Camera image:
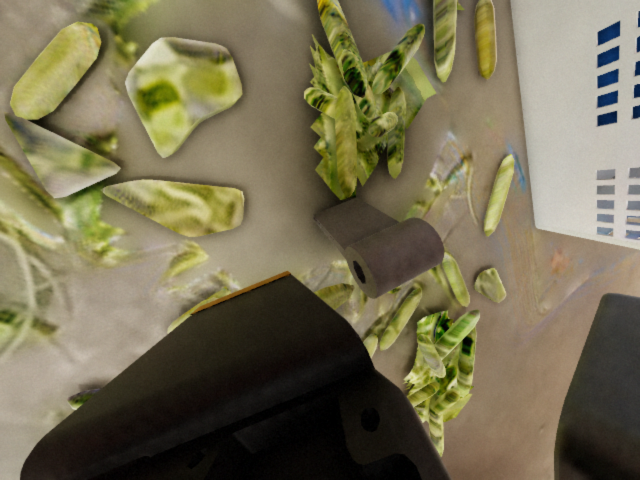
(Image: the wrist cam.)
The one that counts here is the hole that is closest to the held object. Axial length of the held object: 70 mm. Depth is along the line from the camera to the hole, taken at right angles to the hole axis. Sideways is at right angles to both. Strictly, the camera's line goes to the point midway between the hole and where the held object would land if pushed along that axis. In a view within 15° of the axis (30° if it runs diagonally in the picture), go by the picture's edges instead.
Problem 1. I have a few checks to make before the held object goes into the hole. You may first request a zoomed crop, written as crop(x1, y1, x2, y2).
crop(300, 230, 400, 330)
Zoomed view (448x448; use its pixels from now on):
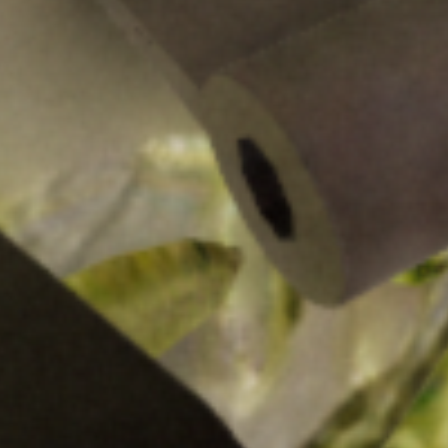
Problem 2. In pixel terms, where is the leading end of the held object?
(241,253)
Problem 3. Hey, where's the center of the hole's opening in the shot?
(265,189)
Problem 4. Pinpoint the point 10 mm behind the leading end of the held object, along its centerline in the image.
(165,290)
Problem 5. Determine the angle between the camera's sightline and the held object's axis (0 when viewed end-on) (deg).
80 degrees
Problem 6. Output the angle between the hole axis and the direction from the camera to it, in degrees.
72 degrees
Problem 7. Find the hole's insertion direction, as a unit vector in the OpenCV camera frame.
[0.90, -0.39, 0.20]
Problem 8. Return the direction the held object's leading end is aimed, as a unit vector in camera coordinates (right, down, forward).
[0.91, -0.40, 0.12]
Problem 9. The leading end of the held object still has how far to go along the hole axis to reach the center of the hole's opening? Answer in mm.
6.2 mm
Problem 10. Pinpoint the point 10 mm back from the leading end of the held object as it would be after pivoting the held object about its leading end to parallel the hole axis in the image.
(167,291)
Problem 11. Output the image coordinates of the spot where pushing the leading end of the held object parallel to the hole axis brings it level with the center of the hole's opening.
(286,231)
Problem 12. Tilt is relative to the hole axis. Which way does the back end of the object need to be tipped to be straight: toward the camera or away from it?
The back end needs to be tipped toward the camera.
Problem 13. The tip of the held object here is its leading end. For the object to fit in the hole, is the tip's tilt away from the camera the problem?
No
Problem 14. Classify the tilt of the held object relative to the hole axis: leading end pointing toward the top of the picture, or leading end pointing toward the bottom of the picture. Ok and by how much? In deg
down, 1 degree
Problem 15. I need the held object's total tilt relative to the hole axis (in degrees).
5 degrees
